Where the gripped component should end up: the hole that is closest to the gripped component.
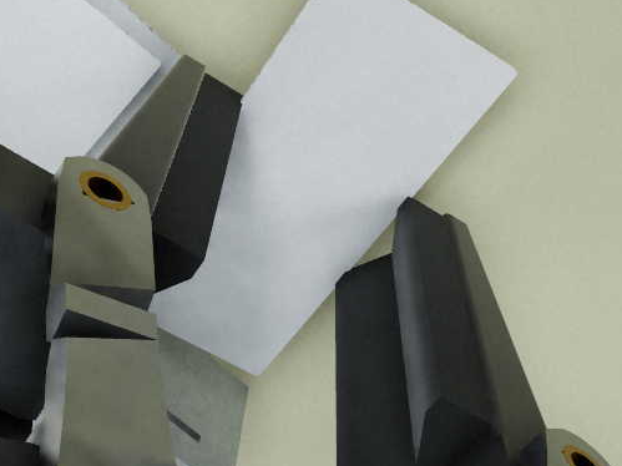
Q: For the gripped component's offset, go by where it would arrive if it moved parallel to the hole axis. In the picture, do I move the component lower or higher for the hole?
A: Move it lower in the picture.
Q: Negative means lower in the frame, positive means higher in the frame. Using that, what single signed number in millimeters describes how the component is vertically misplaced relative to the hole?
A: +0.9 mm
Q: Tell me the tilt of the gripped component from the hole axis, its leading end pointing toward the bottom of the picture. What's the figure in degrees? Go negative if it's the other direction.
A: 10.7
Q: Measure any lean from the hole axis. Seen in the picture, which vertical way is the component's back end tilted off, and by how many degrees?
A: Up, 10.7°
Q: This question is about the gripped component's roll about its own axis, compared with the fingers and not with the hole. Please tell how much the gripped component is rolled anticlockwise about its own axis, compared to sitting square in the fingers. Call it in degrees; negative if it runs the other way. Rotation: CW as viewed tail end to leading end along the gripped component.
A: 5.5
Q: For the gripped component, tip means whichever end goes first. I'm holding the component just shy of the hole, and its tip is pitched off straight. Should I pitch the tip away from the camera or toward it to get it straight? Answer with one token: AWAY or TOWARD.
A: TOWARD
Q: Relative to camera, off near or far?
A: Far
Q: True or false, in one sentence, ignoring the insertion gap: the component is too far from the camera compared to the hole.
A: True, it is too far from the camera.
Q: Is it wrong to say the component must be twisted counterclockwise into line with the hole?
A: Yes
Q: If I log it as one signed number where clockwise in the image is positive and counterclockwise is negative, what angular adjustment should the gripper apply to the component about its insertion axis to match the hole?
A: 5.9°
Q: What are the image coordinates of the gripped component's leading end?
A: (183, 337)
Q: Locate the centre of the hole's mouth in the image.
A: (132, 386)
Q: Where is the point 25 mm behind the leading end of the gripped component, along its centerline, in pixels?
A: (254, 245)
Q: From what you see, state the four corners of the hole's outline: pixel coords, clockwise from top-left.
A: (63, 327), (200, 435), (199, 443), (60, 334)
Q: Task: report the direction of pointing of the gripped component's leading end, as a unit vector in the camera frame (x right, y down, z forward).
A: [-0.50, 0.72, 0.48]
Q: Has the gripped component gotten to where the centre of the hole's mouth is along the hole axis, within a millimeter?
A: no
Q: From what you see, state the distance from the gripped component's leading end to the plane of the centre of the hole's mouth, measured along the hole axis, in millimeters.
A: 11.2
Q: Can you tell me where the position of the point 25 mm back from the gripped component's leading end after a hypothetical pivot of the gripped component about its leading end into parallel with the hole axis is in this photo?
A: (274, 263)
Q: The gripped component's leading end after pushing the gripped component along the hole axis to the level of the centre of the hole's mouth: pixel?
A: (147, 367)
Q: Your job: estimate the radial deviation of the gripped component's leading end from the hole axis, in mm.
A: 7.5
